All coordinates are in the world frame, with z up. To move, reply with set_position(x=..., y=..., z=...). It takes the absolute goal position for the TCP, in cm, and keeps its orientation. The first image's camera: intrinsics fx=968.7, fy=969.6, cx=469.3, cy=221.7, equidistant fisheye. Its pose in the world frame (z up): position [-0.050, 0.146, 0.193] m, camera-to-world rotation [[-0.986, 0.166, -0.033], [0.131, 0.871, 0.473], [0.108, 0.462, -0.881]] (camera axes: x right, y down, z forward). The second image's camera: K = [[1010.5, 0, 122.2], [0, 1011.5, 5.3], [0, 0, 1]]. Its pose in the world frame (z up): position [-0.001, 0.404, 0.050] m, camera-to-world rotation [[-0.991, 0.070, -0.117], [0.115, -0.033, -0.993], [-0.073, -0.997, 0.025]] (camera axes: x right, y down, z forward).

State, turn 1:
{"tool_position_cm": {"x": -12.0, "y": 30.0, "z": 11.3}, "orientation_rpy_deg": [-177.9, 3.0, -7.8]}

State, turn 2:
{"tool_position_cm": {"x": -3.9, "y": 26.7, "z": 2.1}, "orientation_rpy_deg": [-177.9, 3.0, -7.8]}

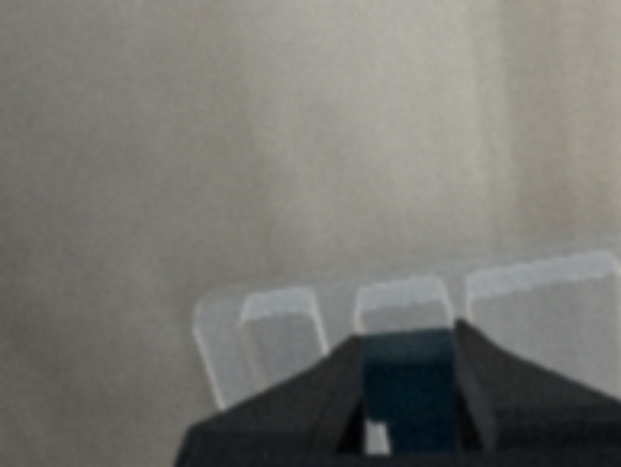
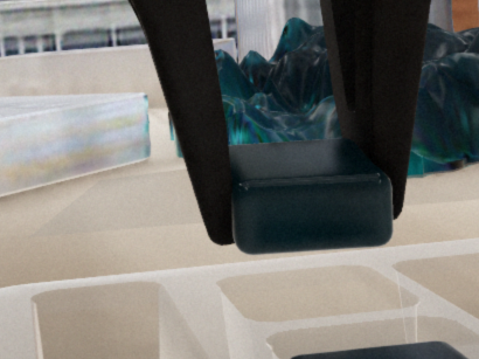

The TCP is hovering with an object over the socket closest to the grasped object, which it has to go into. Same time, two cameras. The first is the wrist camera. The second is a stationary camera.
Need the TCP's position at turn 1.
{"x": -12.0, "y": 30.0, "z": 11.3}
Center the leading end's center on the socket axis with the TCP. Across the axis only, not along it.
set_position(x=-3.9, y=26.9, z=2.1)
